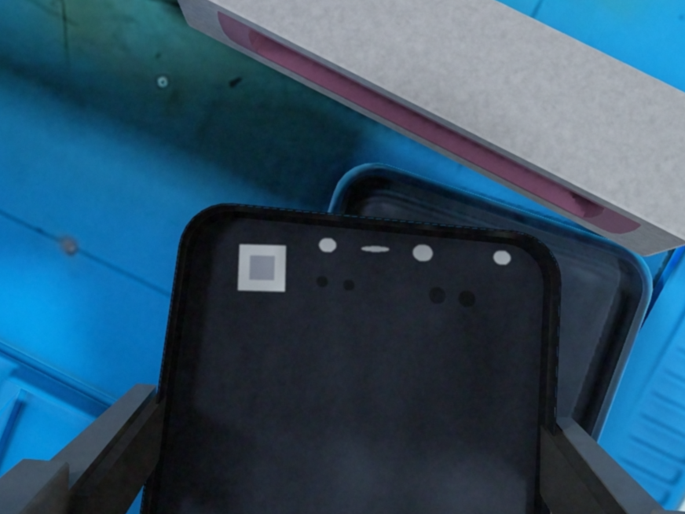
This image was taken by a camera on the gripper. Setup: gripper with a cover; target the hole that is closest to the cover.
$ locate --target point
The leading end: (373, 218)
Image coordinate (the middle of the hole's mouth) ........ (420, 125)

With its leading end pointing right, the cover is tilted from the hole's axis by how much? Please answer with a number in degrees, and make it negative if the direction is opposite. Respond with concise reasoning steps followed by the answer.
Leading end at (373, 218)
50 mm back along its center line: (348, 476)
If it were straight, that would be at (252, 445)
The difference has a component of 99.1 px right
At about 5.29 px/mm, that's 99.1 / 5.29 = 18.7 mm
Its rear end leans asin(18.7 / 50) = 22° that way, so its leading end points left
Final answer: -22
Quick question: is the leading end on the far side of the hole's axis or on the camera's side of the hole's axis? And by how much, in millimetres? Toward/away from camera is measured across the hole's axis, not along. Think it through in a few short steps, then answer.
Leading end at (373, 218), hole at (420, 125)
Gap along the axis ≈ 20.7 mm
Pushed straight in, it lands at (418, 131)
Its miss has a component of 6.0 px away from the camera
Scale that way ≈ 1.6 px/mm
Offset = 6.0 / 1.6 = 3.8 mm
Final answer: 3.8 mm to the far side
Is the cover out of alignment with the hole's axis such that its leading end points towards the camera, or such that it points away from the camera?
away
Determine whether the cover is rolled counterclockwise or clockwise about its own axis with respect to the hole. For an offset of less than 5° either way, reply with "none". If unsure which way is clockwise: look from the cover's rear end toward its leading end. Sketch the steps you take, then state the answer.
Across its leading end, its midline runs from (211, 202) to (536, 234)
Matched to the hole, that would run from (211, 201) to (535, 234)
So it's rolled about 1° counterclockwise
Final answer: none
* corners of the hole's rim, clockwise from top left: (246, 27), (608, 210), (588, 220), (252, 50)
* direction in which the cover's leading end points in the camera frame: [0.10, -0.98, 0.20]
